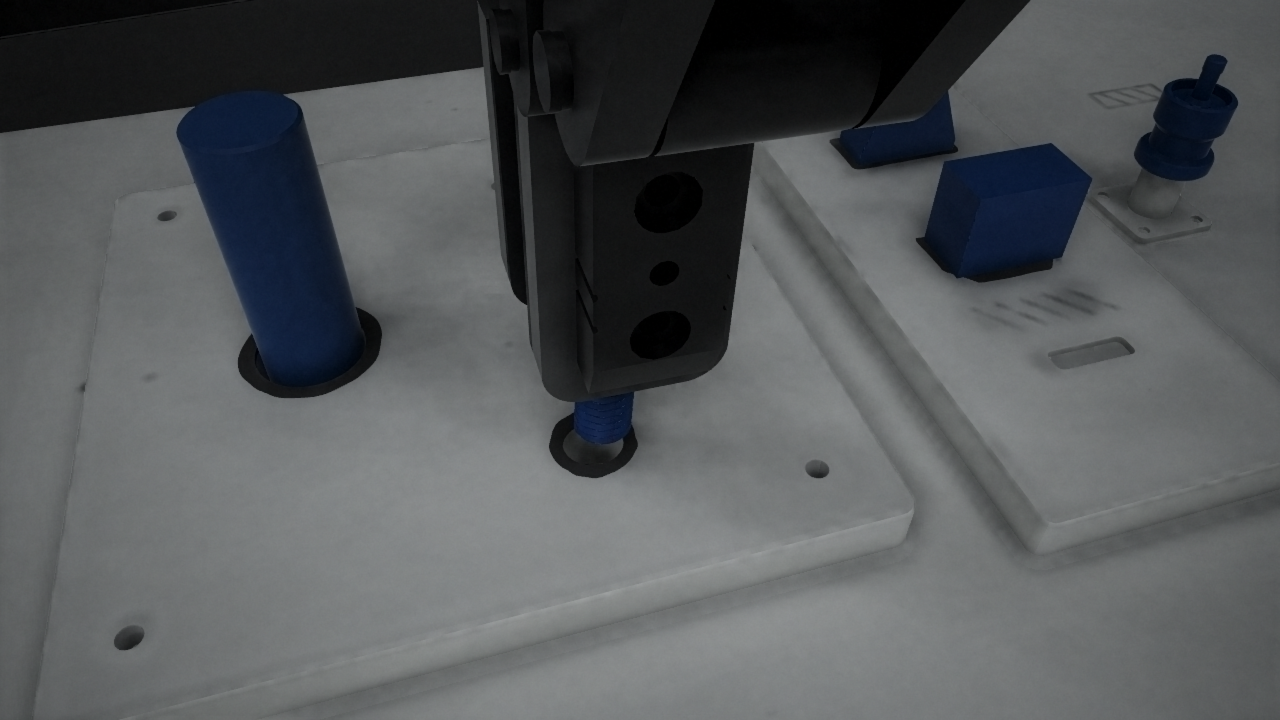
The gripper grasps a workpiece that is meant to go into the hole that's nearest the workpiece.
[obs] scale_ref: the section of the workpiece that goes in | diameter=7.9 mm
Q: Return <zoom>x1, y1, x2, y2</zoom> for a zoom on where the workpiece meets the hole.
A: <zoom>500, 350, 670, 520</zoom>
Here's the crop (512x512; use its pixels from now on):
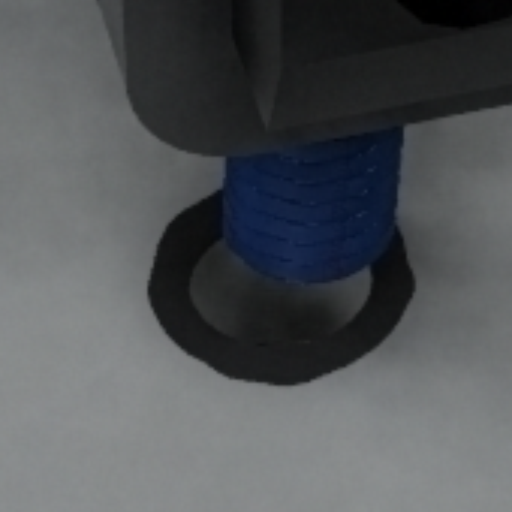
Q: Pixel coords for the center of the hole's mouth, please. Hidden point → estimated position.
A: (280, 275)
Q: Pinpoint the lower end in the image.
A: (308, 223)
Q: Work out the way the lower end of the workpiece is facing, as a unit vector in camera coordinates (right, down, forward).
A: [-0.08, 0.74, 0.67]
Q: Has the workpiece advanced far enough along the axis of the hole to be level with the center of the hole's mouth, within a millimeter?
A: no
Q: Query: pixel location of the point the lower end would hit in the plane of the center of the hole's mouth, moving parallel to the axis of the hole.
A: (311, 305)
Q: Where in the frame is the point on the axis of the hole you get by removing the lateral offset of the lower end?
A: (276, 193)
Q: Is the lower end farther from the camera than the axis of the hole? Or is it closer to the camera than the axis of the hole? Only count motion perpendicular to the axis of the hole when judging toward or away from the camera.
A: closer
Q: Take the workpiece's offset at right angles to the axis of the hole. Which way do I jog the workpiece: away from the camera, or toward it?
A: away
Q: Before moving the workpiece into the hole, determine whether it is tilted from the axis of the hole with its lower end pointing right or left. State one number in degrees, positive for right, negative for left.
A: -4.2
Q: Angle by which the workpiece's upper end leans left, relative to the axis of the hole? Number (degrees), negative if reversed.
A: -4.2
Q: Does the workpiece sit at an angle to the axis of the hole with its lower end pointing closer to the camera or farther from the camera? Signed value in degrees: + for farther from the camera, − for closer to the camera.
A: -1.8
